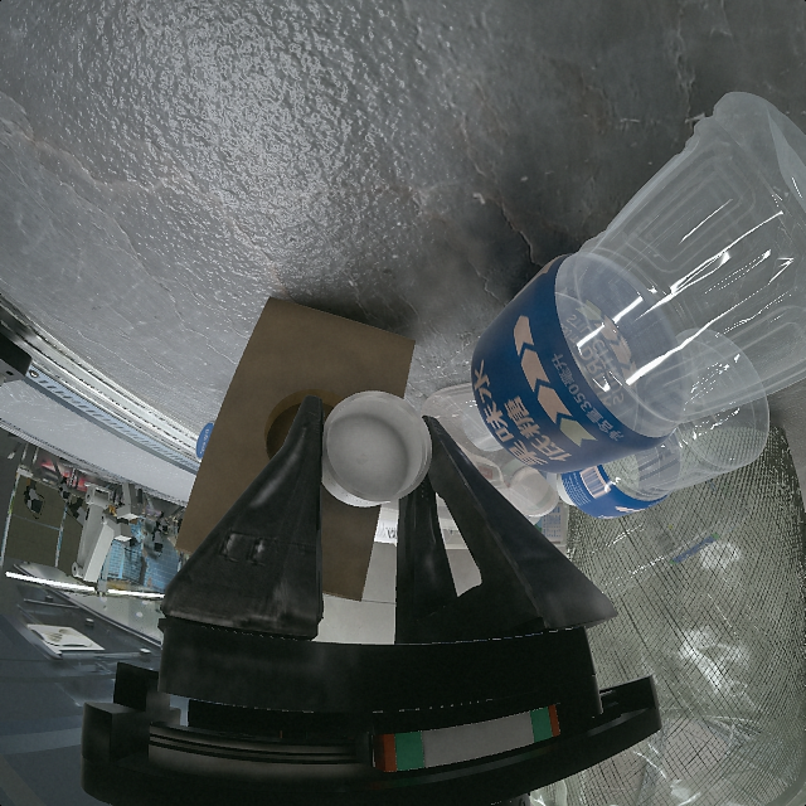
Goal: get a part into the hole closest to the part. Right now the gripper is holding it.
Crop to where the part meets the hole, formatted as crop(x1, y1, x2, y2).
crop(190, 370, 460, 640)
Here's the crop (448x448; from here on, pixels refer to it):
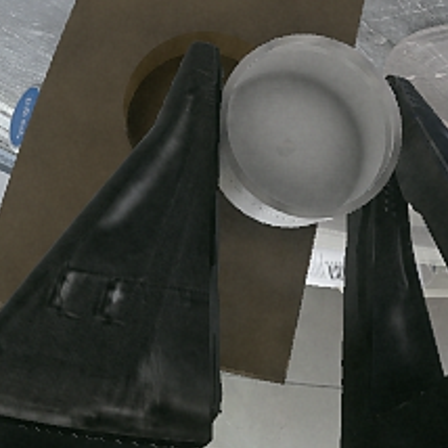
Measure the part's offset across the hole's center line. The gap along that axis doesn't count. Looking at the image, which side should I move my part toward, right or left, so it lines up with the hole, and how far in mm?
Left, 17.2 mm
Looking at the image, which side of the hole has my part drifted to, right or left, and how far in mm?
Right, 17.2 mm
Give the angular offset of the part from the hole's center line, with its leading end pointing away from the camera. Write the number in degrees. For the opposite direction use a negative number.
+1.9
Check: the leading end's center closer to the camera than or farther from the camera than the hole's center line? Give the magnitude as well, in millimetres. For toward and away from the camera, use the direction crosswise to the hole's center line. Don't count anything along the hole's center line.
Closer, 5.6 mm
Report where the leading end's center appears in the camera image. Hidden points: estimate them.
x=286, y=148
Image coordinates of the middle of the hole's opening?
x=208, y=109
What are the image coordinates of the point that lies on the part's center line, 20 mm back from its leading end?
x=313, y=123
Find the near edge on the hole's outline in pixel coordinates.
x=174, y=186
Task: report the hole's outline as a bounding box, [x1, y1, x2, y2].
[122, 31, 291, 194]
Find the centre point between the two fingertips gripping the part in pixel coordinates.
x=293, y=87
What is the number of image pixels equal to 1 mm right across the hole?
4.7
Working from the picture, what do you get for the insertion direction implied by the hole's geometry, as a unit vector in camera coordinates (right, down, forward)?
[-0.27, 0.38, 0.88]
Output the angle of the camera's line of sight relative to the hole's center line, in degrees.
18.0°
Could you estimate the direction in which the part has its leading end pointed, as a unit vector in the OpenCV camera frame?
[-0.31, 0.33, 0.89]
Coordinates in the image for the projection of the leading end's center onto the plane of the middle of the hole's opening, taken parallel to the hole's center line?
x=274, y=165
